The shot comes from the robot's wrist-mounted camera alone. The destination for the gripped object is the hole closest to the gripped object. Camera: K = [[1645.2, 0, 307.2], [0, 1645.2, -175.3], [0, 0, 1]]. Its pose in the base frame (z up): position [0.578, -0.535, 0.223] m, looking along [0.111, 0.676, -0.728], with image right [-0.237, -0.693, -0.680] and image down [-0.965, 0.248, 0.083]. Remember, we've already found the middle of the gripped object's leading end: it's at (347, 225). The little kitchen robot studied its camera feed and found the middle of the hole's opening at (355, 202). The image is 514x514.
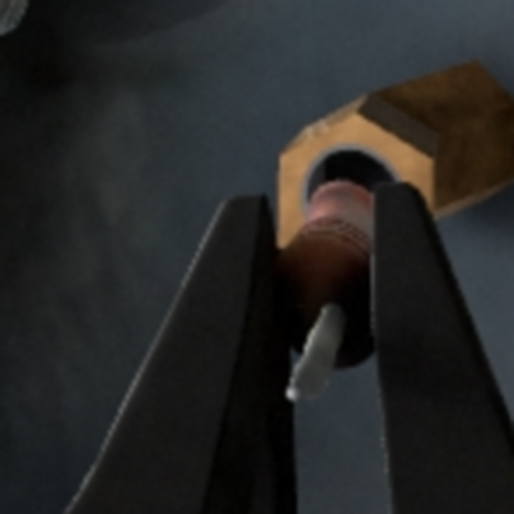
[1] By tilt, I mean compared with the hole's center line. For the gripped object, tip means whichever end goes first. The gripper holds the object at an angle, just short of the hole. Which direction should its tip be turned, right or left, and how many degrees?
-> Right, 3 degrees

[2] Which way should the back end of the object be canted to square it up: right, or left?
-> It should be canted left.

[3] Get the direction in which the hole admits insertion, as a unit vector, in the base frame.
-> [0.00, 0.64, -0.77]

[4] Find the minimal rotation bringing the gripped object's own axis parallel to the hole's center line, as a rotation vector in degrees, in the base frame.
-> [-4, -3, -3]

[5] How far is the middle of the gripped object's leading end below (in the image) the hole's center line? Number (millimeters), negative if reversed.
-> 0.3

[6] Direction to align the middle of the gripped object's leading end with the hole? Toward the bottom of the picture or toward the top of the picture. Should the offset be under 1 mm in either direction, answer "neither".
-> neither

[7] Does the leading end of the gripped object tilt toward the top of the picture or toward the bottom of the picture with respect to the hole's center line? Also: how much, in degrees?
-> Down, 5°

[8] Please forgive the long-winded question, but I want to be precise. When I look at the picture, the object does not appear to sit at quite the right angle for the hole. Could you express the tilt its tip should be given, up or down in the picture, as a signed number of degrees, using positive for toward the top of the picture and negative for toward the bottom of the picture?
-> +5°
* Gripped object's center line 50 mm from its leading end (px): (341, 258)
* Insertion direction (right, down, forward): [0.08, 0.09, 0.99]
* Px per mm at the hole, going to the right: 7.2
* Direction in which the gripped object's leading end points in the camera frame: [0.04, 0.18, 0.98]

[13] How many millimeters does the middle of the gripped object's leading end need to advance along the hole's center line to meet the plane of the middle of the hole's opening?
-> Unclear when looking along the axis: about 10 to 34 mm. A side view would settle it.
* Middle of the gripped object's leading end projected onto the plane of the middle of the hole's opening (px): (355, 204)
